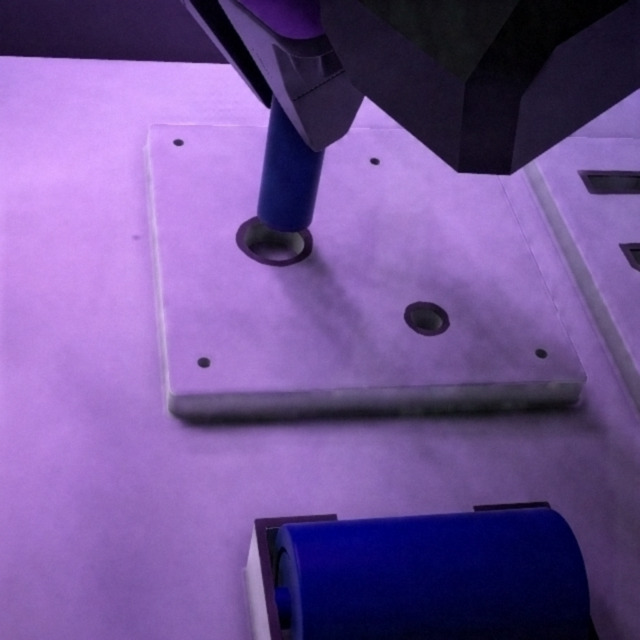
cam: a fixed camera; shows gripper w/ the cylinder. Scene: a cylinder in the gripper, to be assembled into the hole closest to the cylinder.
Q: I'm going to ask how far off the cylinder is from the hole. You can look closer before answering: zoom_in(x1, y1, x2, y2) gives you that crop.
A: zoom_in(160, 130, 380, 350)
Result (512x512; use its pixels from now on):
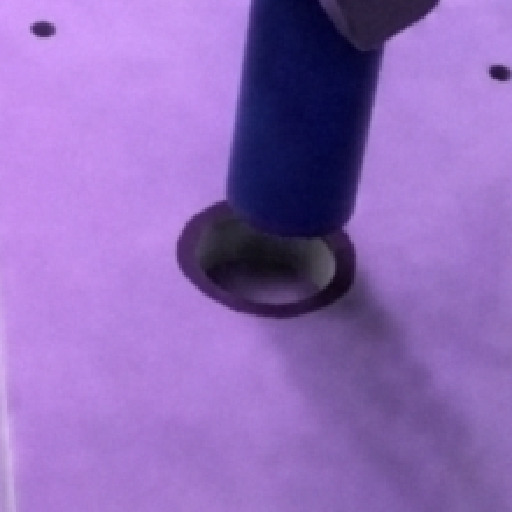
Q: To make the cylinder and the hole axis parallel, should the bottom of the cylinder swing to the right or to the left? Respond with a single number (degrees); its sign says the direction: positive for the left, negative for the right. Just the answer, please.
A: 0
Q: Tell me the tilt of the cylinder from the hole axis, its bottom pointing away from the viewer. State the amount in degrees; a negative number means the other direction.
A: -1
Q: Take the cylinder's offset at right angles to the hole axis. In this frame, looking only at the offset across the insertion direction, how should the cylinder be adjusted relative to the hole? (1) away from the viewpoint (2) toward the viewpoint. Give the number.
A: 2
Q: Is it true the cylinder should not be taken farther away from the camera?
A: Yes
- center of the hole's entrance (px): (266,255)
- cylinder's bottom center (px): (289,199)
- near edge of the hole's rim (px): (259,302)
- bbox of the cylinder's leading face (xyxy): [224, 158, 354, 242]
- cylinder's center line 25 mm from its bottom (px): (317,28)
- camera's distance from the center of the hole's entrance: 29.6 cm
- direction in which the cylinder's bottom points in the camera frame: [-0.15, 0.70, 0.70]
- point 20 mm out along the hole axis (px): (286,126)
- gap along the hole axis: 7.7 mm
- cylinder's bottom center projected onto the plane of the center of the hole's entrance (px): (282,247)
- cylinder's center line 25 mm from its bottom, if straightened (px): (316,30)
